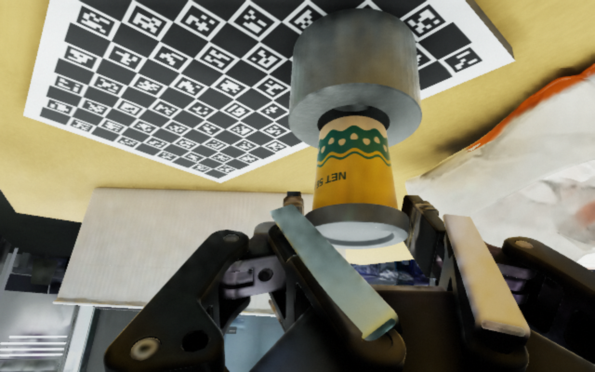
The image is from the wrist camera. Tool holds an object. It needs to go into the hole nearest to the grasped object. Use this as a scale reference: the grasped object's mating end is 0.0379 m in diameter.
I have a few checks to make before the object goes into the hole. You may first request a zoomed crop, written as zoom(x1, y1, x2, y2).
zoom(210, 70, 430, 290)
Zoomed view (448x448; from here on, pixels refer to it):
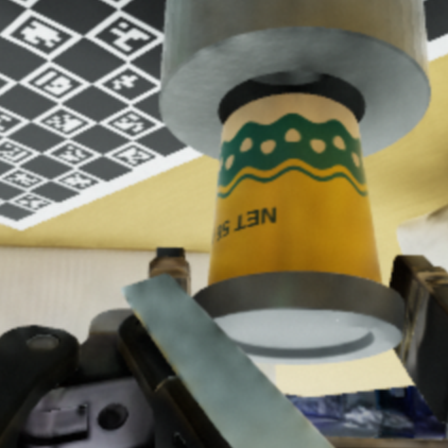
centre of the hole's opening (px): (290, 112)
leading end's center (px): (289, 131)
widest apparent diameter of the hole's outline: 148 px
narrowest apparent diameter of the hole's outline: 76 px
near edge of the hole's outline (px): (290, 70)
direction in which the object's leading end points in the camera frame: [0.04, -0.91, 0.40]
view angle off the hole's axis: 59 degrees
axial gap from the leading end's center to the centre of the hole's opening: 6 mm
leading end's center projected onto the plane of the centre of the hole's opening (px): (289, 112)
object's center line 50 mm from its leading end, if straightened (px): (289, 316)
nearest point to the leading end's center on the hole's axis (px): (290, 132)
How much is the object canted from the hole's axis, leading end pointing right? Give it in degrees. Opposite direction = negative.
-1
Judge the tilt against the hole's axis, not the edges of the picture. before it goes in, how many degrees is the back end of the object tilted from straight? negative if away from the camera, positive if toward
+3°
